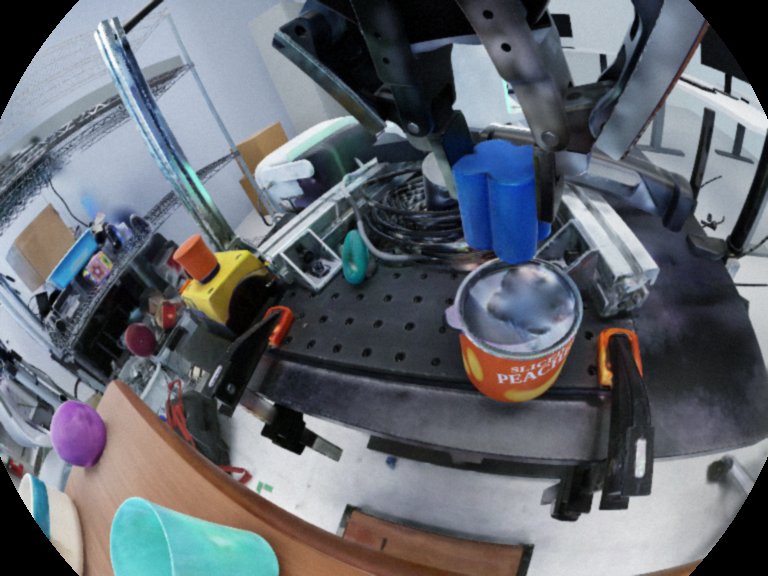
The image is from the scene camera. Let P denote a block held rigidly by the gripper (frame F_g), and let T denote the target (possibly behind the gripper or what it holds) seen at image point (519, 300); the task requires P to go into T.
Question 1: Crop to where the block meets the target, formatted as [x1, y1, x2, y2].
[350, 150, 670, 470]
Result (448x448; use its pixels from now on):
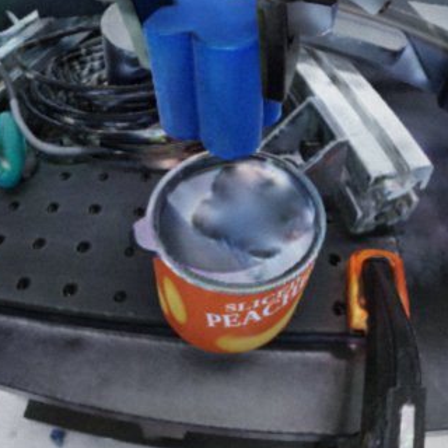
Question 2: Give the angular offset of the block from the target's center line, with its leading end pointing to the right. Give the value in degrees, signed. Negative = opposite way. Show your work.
Leading end at (221, 116)
30 mm back along its center line: (217, 40)
If it were straight, that would be at (218, 38)
The difference has a component of 0.9 px to the left
At about 3.22 px/mm, that's 0.9 / 3.22 = 0.3 mm
Its top leans asin(0.3 / 30) = 1° that way, so its leading end points to the right
Final answer: 1
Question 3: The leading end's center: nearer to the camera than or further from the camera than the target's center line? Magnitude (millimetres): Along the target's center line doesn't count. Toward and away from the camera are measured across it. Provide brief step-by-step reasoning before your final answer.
Leading end at (221, 116), target at (237, 210)
Gap along the axis ≈ 22.6 mm
Pushed straight in, it lands at (221, 162)
Its miss has a component of 46.5 px further from the camera
Scale that way ≈ 2.02 px/mm
Offset = 46.5 / 2.02 = 23.0 mm
Final answer: Further, 23.0 mm
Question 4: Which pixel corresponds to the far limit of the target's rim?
(238, 152)
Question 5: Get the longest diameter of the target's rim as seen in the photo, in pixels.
159 px
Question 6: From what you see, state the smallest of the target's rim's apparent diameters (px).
129 px
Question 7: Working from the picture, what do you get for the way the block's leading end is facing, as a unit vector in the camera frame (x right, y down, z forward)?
[0.31, 0.64, 0.70]
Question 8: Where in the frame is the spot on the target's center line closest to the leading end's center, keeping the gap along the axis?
(240, 163)
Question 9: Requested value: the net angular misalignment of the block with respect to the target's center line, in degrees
2°
